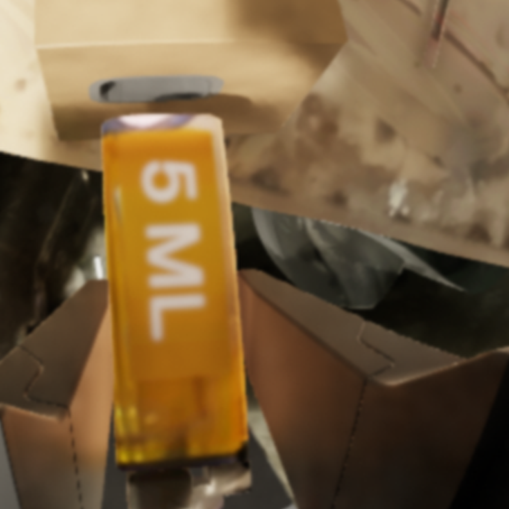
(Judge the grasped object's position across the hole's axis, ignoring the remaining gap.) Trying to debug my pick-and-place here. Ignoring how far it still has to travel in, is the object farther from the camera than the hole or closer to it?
Closer

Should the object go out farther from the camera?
Yes

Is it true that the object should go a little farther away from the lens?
Yes

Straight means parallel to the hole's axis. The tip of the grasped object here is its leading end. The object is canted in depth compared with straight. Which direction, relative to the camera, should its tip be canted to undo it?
Toward the camera
